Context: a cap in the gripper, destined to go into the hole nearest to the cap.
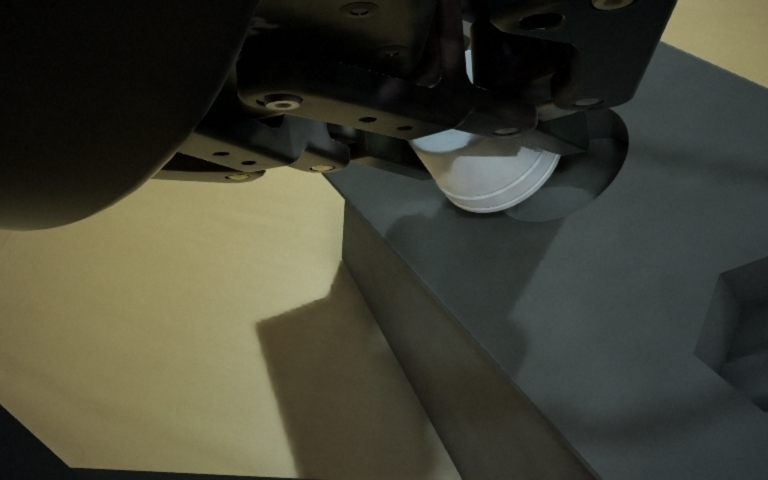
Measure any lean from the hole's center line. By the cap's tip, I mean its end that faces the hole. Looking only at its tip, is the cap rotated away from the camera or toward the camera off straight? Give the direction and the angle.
Away from the camera, 7°
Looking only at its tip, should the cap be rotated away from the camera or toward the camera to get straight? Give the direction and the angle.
Toward the camera, 7°
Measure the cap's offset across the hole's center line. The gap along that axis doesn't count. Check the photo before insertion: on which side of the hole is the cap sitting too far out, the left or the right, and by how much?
The left, 10.2 mm
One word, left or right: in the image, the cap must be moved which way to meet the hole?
right
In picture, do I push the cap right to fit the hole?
Yes
